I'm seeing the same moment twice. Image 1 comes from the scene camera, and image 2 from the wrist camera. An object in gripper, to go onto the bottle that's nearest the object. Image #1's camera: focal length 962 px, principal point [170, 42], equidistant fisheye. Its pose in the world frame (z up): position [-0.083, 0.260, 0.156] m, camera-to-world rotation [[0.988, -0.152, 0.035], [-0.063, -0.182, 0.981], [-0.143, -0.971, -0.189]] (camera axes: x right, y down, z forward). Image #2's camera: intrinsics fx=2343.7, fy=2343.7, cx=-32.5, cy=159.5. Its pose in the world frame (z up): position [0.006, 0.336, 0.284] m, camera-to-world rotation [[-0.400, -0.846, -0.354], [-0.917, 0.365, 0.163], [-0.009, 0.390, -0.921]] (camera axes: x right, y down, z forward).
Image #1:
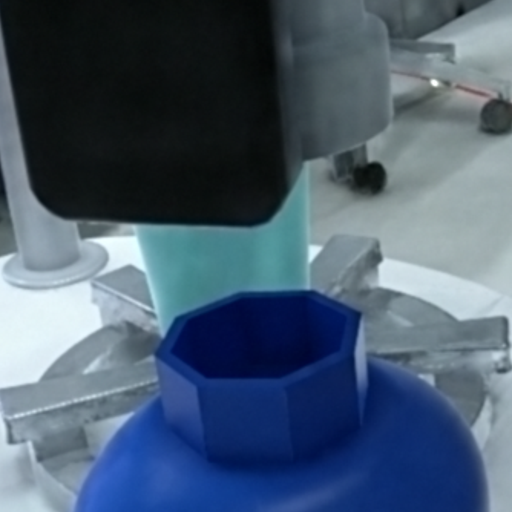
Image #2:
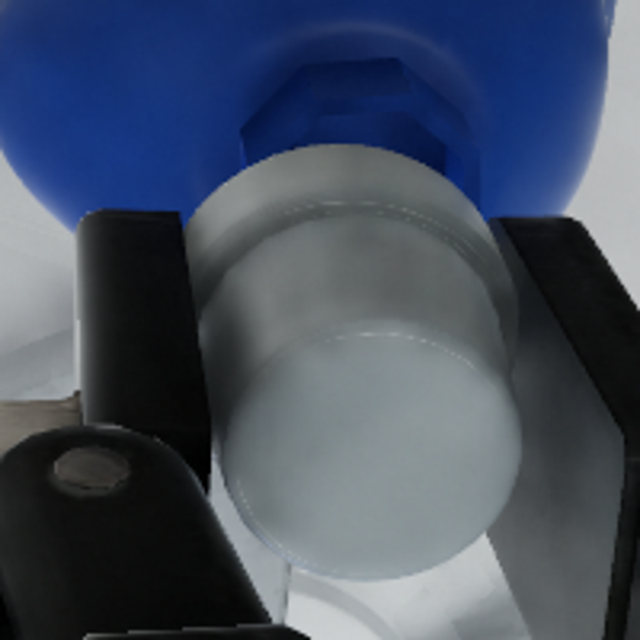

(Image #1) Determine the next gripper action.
Move the object 2 mm left and 5 mm to the near side. Then slide it straight on.
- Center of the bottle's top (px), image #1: [259, 334]
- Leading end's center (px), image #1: [256, 128]
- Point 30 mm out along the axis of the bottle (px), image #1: [218, 17]
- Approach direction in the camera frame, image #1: [0.14, 0.97, 0.19]
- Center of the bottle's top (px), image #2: [366, 203]
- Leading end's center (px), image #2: [331, 300]
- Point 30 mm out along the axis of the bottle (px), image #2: [430, 381]
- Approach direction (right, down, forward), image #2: [0.01, -0.39, 0.92]
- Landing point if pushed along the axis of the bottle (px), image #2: [300, 198]
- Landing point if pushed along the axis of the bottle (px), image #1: [278, 307]

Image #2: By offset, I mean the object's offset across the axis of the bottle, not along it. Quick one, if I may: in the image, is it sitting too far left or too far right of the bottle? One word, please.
left

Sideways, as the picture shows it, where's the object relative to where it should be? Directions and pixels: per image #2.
Too far left
